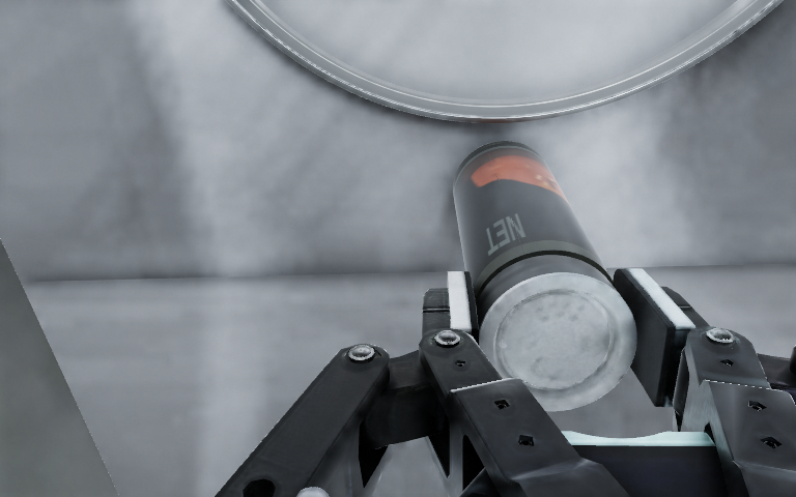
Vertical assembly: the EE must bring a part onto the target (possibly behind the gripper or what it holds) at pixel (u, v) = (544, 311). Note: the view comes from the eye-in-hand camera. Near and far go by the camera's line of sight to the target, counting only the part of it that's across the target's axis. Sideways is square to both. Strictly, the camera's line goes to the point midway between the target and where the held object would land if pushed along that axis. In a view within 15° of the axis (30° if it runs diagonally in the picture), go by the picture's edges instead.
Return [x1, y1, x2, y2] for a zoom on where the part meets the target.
[400, 170, 670, 440]
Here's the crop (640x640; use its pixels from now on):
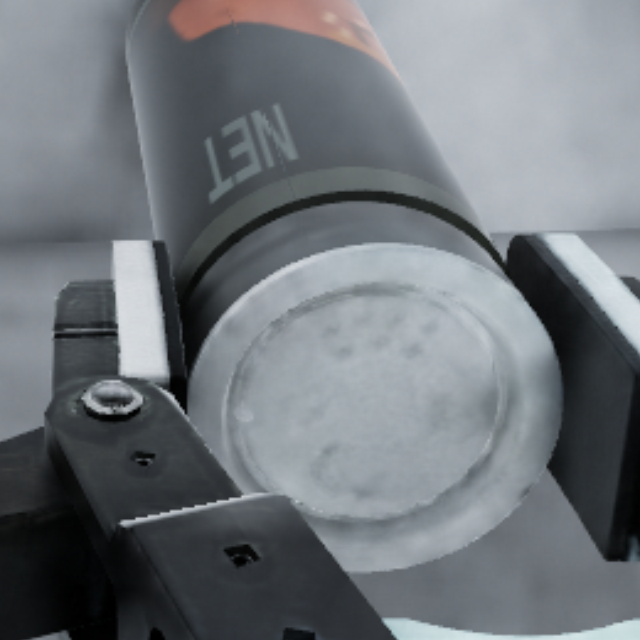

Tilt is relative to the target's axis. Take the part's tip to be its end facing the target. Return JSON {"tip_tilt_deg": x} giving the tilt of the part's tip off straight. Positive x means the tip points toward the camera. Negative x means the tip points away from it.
{"tip_tilt_deg": -9.0}

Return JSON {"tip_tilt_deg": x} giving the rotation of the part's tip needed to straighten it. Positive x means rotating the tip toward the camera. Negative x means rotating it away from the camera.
{"tip_tilt_deg": 9.0}

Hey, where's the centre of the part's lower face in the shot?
(346, 361)

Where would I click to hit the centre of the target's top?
(343, 335)

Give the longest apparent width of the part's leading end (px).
353

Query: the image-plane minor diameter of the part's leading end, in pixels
302

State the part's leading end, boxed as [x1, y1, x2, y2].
[173, 202, 524, 507]

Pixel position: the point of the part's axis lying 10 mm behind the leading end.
(365, 405)

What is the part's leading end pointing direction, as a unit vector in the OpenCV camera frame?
[0.04, -0.36, 0.93]

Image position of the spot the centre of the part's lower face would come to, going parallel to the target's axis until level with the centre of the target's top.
(339, 338)

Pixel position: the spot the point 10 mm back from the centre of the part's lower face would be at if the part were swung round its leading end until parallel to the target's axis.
(364, 417)
